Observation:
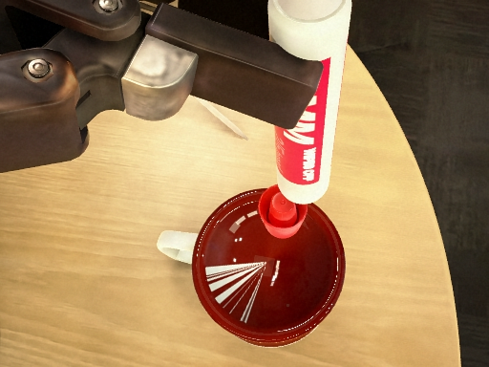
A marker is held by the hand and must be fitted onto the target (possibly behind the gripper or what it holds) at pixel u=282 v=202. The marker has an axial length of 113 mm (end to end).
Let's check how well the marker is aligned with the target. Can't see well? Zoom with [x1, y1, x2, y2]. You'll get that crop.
[250, 120, 350, 220]
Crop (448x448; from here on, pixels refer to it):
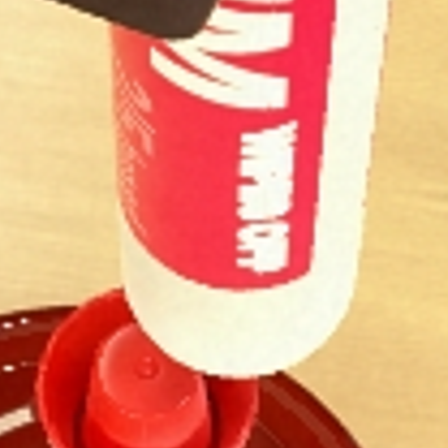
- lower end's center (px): [238, 273]
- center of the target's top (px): [147, 367]
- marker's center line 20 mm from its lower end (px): [242, 161]
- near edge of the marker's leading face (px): [228, 380]
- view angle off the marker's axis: 23°
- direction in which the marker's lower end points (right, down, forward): [0.09, 0.39, 0.92]
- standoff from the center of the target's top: 12.1 mm
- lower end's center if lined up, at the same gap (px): [148, 321]
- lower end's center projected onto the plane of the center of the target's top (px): [231, 321]
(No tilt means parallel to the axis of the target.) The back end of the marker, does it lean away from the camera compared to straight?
Yes
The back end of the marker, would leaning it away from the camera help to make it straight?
No
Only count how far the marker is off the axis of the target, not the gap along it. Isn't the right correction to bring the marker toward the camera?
Yes
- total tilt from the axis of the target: 4°
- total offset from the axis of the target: 8.1 mm
